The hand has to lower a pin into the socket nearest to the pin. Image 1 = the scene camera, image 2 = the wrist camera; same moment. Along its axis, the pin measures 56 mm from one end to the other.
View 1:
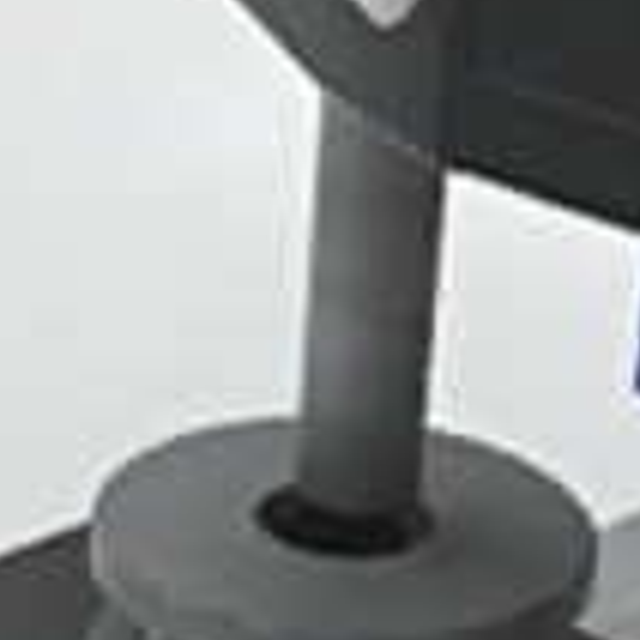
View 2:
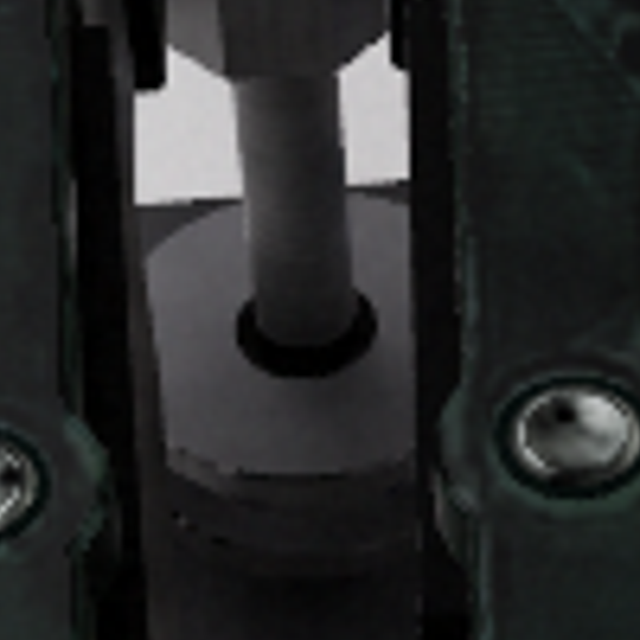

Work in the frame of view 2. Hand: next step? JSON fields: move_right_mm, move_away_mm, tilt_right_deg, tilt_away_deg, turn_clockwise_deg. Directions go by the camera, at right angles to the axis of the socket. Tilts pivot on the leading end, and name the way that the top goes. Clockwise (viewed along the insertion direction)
{"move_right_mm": -0.1, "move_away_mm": 0.5, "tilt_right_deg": 0, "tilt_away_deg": 0, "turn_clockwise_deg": 0}
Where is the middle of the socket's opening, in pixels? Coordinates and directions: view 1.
(345,518)
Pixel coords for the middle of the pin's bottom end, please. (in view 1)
(355,501)
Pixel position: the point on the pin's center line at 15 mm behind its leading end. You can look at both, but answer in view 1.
(379,199)
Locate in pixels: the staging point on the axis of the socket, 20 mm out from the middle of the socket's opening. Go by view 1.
(374,112)
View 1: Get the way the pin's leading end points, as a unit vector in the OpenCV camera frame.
[-0.06, 0.87, 0.49]
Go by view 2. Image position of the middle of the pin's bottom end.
(306,320)
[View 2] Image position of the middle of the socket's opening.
(305,326)
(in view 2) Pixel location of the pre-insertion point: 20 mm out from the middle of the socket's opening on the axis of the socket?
(282,82)
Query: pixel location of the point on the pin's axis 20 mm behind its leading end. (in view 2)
(284,75)
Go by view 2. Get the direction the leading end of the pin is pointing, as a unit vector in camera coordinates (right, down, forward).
[0.07, 0.83, 0.55]
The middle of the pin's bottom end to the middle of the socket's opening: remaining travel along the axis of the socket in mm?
1.0 mm
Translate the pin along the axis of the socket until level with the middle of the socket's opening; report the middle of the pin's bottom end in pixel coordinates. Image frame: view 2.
(307,332)
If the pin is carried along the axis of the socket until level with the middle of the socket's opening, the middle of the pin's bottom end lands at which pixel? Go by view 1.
(354,521)
